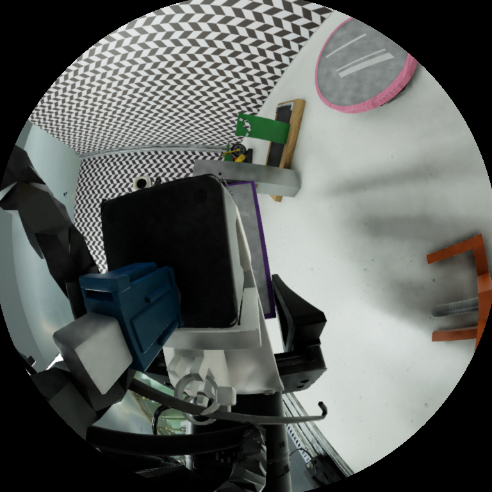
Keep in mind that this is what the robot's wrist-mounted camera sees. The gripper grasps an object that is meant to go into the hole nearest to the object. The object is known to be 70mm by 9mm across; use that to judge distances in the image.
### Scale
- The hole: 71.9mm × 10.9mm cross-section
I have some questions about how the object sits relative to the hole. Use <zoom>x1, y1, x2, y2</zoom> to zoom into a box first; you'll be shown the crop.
<zoom>190, 130, 290, 230</zoom>
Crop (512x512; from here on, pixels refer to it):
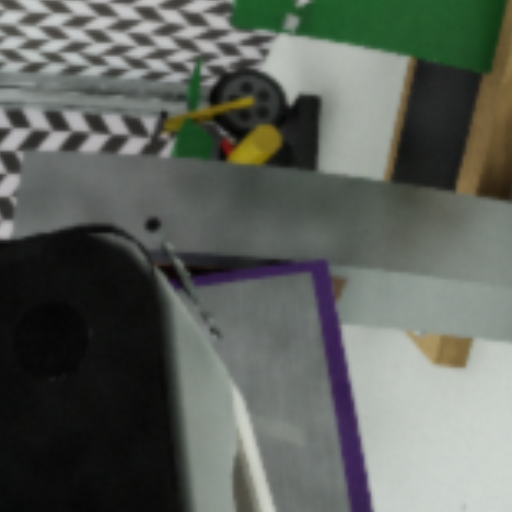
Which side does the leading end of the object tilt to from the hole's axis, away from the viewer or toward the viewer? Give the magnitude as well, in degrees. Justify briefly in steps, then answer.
If it were straight, the object would be seen about 47° from end-on
It's seen about 41° from end-on
Its tail end leans 47 - 41 = 6° toward the viewer, so its leading end points away from the viewer
Final answer: Away, 6°
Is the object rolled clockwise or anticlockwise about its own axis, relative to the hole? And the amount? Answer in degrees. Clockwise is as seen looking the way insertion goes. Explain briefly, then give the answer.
Across its leading end, its midline runs from (82, 305) to (328, 270)
Matched to the hole, that would run from (78, 277) to (324, 298)
So it's rolled about 18° anticlockwise
Final answer: Anticlockwise, 18°
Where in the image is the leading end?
(203, 286)
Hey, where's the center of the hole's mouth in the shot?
(203, 280)
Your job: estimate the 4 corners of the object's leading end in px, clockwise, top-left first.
(78, 294), (327, 258), (329, 281), (86, 316)
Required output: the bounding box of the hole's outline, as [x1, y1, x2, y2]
[75, 261, 329, 302]
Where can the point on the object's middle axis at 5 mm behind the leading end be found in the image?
(204, 298)
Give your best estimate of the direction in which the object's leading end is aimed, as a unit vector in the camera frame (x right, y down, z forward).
[-0.09, -0.87, 0.48]
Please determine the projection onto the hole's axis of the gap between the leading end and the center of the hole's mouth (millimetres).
4.2 mm
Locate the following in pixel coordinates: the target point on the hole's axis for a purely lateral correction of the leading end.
(203, 291)
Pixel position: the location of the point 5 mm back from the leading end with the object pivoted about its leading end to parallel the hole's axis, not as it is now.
(204, 299)
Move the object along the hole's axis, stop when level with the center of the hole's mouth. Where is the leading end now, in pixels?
(203, 275)
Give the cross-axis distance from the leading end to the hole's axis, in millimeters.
2.2 mm
